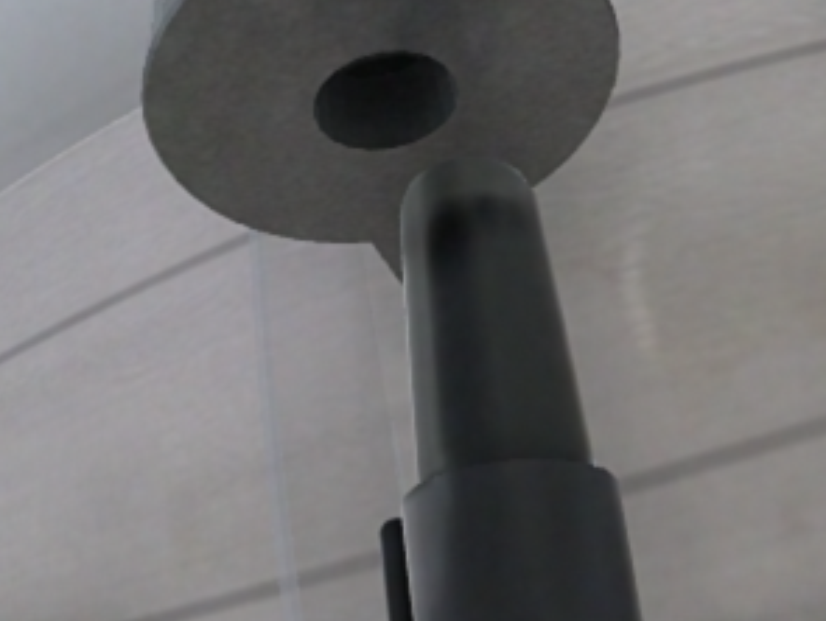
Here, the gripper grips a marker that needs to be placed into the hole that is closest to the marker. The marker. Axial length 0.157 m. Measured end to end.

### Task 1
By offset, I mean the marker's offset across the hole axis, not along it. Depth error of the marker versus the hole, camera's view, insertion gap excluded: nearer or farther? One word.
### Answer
farther
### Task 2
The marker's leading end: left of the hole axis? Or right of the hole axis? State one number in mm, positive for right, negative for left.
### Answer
5.9
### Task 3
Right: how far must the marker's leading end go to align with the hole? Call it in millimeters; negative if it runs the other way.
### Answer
-5.9
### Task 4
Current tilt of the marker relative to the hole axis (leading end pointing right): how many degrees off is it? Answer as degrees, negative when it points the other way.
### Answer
4
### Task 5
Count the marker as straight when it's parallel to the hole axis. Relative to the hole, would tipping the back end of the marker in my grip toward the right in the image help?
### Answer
Yes
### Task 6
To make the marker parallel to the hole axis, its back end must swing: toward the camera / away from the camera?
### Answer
Away
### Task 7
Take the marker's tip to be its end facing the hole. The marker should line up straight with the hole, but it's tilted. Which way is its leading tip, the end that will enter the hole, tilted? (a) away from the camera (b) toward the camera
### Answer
a
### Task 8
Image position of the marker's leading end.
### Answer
(465, 187)
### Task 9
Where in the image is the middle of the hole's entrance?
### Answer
(386, 103)
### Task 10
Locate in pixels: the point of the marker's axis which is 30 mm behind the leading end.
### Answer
(505, 475)
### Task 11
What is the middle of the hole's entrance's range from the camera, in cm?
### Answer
8.5 cm
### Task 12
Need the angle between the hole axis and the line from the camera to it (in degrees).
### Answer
45 degrees
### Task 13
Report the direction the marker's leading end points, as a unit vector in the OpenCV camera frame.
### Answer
[-0.14, -0.92, 0.36]
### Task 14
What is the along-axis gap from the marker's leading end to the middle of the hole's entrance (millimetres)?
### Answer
9.6 mm
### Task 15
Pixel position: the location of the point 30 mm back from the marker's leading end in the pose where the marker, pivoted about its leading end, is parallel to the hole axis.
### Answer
(532, 475)
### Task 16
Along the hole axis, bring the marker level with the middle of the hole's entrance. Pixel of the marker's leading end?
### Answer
(449, 118)
